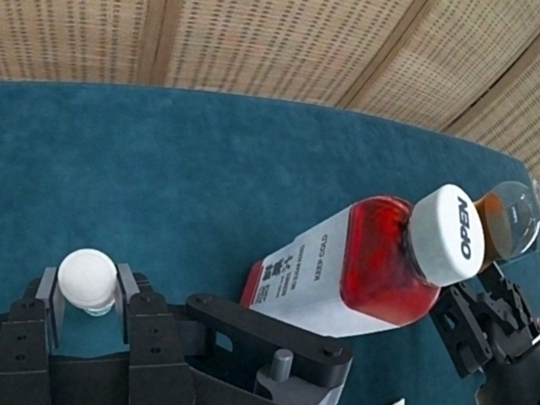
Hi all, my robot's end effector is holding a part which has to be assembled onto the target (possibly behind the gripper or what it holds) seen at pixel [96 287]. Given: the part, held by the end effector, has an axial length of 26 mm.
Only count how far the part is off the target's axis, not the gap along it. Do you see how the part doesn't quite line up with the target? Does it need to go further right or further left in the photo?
It needs to go further right.
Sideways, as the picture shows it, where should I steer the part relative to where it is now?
Further right
